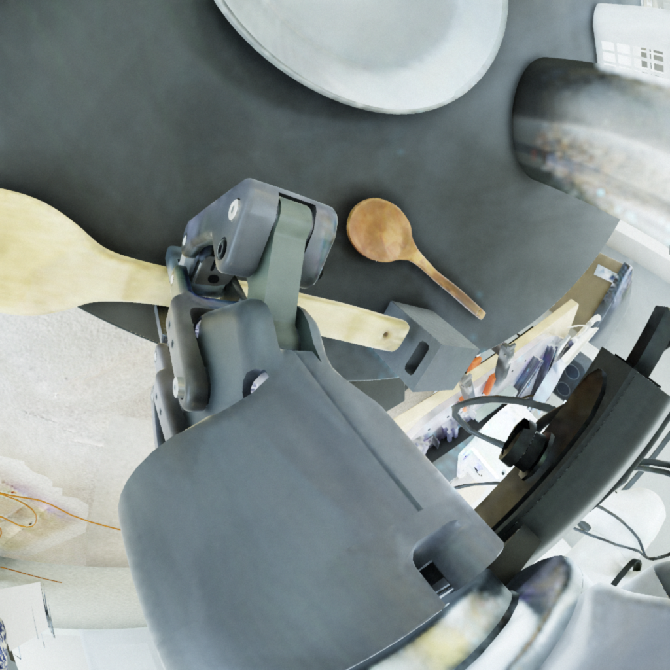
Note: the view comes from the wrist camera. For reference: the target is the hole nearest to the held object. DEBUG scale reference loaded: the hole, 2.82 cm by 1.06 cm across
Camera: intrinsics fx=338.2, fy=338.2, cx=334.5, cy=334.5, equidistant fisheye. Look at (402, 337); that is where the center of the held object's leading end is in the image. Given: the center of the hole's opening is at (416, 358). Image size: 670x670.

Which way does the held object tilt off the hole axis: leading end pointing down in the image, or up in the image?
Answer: Down
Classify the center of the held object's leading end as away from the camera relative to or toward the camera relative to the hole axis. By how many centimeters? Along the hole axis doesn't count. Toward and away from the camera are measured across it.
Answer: 0.29 cm away
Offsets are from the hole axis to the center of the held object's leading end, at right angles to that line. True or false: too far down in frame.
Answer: False
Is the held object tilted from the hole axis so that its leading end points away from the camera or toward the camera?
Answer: Toward
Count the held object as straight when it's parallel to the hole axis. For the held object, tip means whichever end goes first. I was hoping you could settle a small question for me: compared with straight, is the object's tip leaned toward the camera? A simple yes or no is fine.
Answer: Yes
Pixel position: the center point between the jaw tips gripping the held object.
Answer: (178, 279)
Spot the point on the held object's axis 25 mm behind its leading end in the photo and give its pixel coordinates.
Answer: (376, 331)
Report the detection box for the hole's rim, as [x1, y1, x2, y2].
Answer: [405, 340, 428, 374]
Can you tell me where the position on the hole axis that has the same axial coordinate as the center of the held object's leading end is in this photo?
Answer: (403, 357)
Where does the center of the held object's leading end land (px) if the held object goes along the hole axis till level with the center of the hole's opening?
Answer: (415, 339)
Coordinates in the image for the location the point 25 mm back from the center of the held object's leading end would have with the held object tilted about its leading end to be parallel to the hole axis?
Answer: (378, 333)
